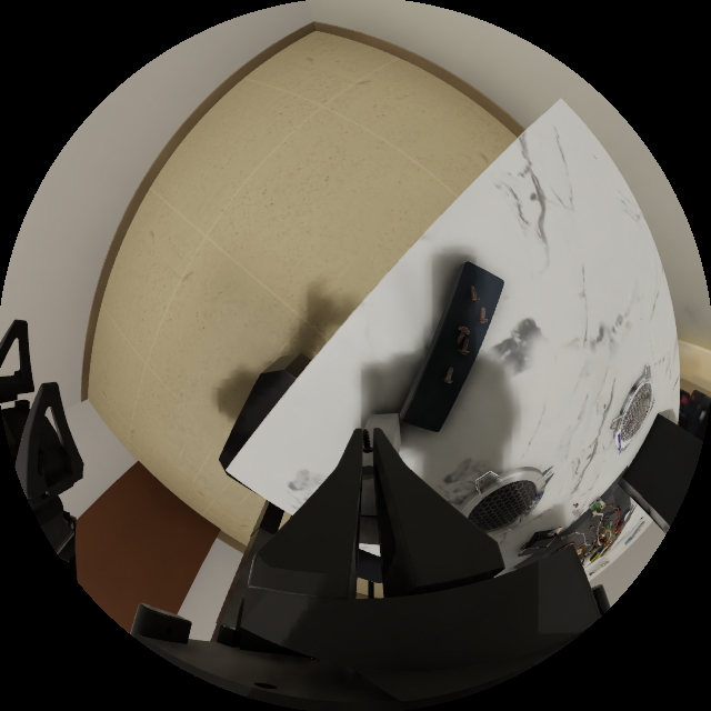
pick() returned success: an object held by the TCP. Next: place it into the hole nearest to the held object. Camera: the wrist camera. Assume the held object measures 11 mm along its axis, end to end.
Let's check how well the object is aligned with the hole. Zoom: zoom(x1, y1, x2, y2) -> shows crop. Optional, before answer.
zoom(320, 390, 440, 510)
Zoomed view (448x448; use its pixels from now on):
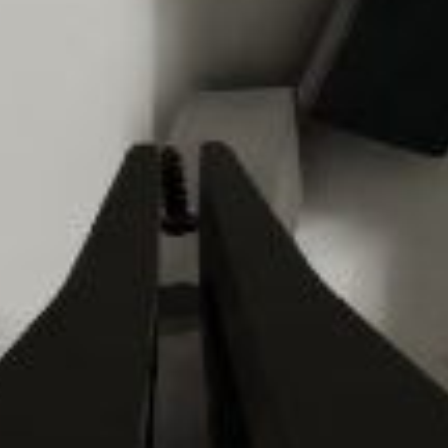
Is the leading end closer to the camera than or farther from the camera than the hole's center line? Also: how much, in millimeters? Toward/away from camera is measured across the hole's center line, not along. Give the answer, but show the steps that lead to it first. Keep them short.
Leading end at (180, 232), hole at (172, 307)
Gap along the axis ≈ 18.7 mm
Pushed straight in, it lands at (197, 338)
Its miss has a component of 34.4 px closer to the camera
Scale that way ≈ 4.78 px/mm
Offset = 34.4 / 4.78 = 7.2 mm
So: closer, 7.2 mm
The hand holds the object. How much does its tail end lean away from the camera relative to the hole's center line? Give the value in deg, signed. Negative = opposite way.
20
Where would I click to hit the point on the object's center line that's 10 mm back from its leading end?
(169, 156)
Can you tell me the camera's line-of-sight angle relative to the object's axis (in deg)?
73°
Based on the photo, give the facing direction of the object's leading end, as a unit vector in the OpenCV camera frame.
[0.14, 0.99, -0.09]
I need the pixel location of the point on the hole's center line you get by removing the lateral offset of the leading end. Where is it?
(153, 203)
